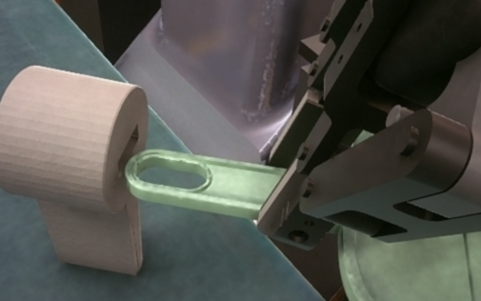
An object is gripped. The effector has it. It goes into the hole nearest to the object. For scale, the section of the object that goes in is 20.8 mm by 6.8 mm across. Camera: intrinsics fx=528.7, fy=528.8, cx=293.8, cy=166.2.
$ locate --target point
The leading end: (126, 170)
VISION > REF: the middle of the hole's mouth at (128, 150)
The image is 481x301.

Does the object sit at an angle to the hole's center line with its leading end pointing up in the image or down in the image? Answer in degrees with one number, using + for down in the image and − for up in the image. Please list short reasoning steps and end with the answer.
Leading end at (126, 170)
30 mm back along its center line: (209, 184)
If it were straight, that would be at (209, 186)
The difference has a component of 2.1 px up in the image
At about 2.78 px/mm, that's 2.1 / 2.78 = 0.8 mm
Its rear end leans asin(0.8 / 30) = 2° that way, so its leading end points down in the image
Final answer: 2
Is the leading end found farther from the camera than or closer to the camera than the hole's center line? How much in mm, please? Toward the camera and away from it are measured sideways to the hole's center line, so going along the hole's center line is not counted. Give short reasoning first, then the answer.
Leading end at (126, 170), hole at (128, 150)
Gap along the axis ≈ 3.1 mm
Pushed straight in, it lands at (118, 168)
Its miss has a component of 6.4 px closer to the camera
Scale that way ≈ 0.79 px/mm
Offset = 6.4 / 0.79 = 8.1 mm
Final answer: Closer, 8.1 mm
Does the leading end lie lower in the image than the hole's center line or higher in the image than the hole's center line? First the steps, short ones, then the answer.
Leading end at (126, 170), hole at (128, 150)
Gap along the axis ≈ 3.1 mm
Pushed straight in, it lands at (118, 168)
Its miss has a component of 20.1 px down in the image
Scale that way ≈ 2.73 px/mm
Offset = 20.1 / 2.73 = 7.4 mm
Final answer: Lower
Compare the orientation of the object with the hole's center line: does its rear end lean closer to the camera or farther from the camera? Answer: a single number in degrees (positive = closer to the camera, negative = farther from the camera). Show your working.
If it were straight, the object would be seen about 75° from end-on
It's seen about 73° from end-on
Its rear end leans 75 - 73 = 2° closer to the camera, so its leading end points farther from the camera
Final answer: 2
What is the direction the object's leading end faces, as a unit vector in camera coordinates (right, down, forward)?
[-0.99, -0.17, -0.01]
